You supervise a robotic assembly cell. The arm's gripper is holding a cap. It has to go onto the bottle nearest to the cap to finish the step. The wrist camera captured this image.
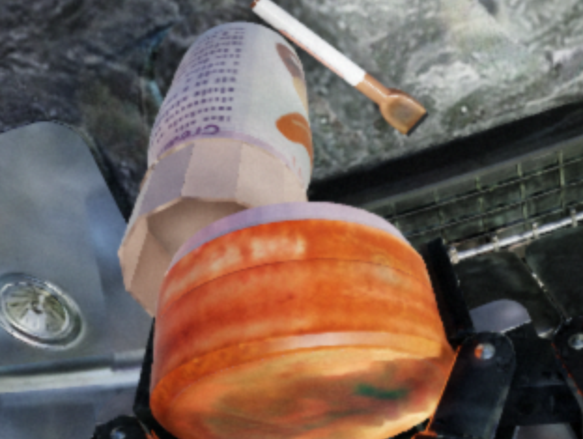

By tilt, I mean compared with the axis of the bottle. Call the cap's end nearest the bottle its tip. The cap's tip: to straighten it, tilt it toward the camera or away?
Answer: Away, by 13°.
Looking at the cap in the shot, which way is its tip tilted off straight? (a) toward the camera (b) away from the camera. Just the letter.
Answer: a
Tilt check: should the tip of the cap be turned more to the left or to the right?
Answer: right
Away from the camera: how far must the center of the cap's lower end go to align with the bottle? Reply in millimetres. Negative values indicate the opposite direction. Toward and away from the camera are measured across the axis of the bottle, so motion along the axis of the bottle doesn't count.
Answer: +26
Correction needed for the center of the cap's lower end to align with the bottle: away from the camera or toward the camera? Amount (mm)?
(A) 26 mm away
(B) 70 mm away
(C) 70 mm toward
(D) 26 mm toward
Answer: A
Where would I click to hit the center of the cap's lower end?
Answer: (291, 282)
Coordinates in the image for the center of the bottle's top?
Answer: (213, 274)
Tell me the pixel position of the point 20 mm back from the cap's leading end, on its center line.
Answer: (299, 347)
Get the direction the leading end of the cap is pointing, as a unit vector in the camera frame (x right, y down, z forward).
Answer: [-0.12, -0.58, 0.81]
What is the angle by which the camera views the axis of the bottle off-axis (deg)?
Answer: 42
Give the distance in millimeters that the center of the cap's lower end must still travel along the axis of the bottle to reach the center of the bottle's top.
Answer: 30 mm
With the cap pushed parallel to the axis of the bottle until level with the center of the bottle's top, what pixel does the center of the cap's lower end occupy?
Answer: (290, 218)
